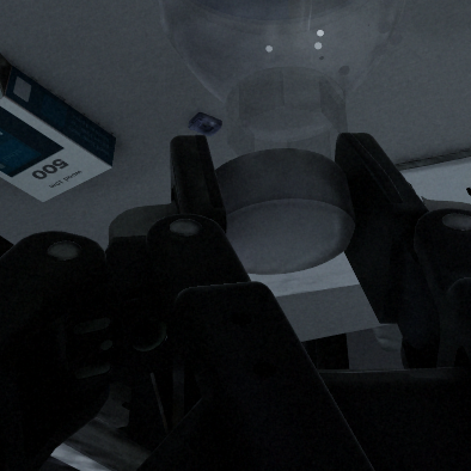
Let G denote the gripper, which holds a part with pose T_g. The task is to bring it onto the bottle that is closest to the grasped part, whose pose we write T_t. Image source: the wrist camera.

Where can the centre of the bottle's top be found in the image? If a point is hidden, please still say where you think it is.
[286, 139]

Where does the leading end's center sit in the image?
[272, 189]

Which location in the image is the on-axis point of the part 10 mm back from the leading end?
[278, 232]

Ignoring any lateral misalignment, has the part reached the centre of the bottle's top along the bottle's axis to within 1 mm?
no

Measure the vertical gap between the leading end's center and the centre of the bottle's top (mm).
9 mm

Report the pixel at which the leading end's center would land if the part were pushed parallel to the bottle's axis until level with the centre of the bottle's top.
[271, 153]

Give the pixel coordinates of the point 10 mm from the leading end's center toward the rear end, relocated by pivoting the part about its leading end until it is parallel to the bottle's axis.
[273, 231]

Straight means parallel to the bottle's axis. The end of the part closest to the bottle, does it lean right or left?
It leans left.

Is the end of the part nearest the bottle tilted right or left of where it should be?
left

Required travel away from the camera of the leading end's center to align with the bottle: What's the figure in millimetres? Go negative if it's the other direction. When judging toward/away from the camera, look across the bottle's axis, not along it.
-5

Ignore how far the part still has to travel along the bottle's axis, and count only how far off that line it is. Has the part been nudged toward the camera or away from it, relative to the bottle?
Away from it
